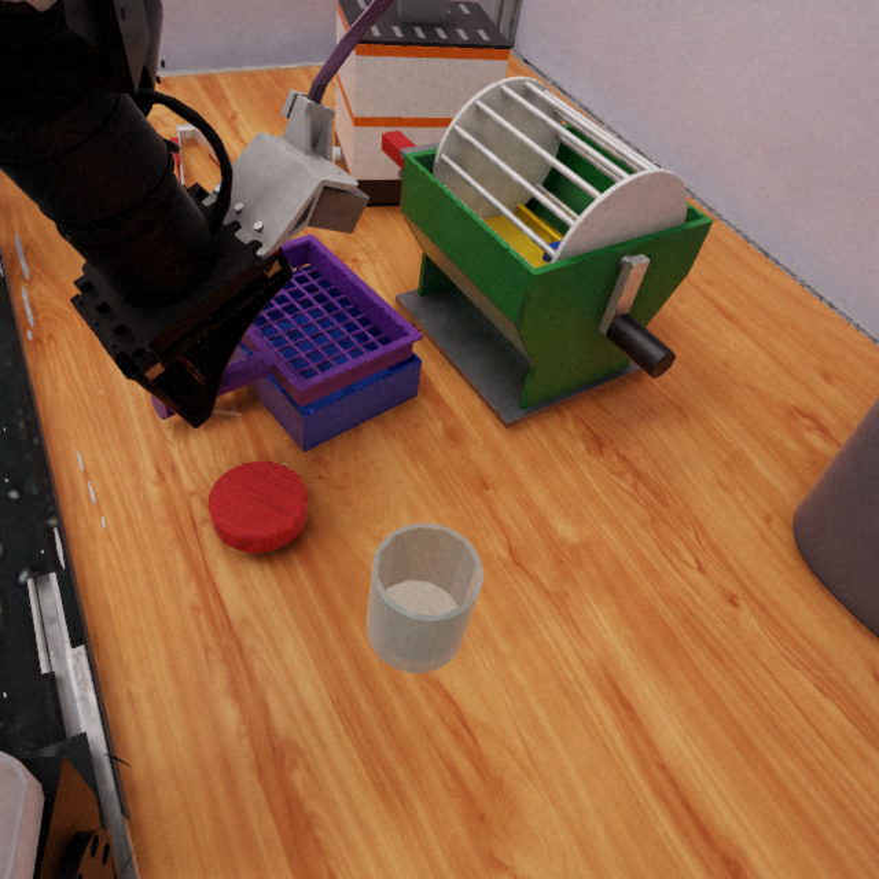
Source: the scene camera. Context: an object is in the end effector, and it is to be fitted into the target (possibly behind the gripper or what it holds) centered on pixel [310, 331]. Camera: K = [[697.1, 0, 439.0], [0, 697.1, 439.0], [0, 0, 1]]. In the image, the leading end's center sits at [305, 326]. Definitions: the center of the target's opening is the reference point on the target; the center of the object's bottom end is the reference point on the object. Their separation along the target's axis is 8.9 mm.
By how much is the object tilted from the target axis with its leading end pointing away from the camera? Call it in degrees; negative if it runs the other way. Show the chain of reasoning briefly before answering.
Leading end at [305, 326]
20 mm back along its center line: [305, 305]
If it were straight, that would be at [305, 305]
The difference has a component of 0.1 px toward the camera
At about 0.88 px/mm, that's 0.1 / 0.88 = 0.1 mm
Its rear end leans asin(0.1 / 20) = 0° that way
Final answer: 0

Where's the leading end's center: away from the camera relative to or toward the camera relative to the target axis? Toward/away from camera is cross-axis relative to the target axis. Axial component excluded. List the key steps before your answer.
Leading end at [305, 326], target at [310, 331]
Gap along the axis ≈ 8.9 mm
Pushed straight in, it lands at [305, 336]
Its miss has a component of 4.9 px toward the camera
Scale that way ≈ 0.88 px/mm
Offset = 4.9 / 0.88 = 5.6 mm
Final answer: toward
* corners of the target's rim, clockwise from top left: [205, 303], [315, 265], [417, 359], [304, 412]
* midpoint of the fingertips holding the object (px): [201, 398]
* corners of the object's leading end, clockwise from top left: [201, 297], [309, 261], [411, 357], [300, 407]
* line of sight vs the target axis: 50°
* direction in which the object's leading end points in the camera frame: [-0.15, 0.65, 0.75]
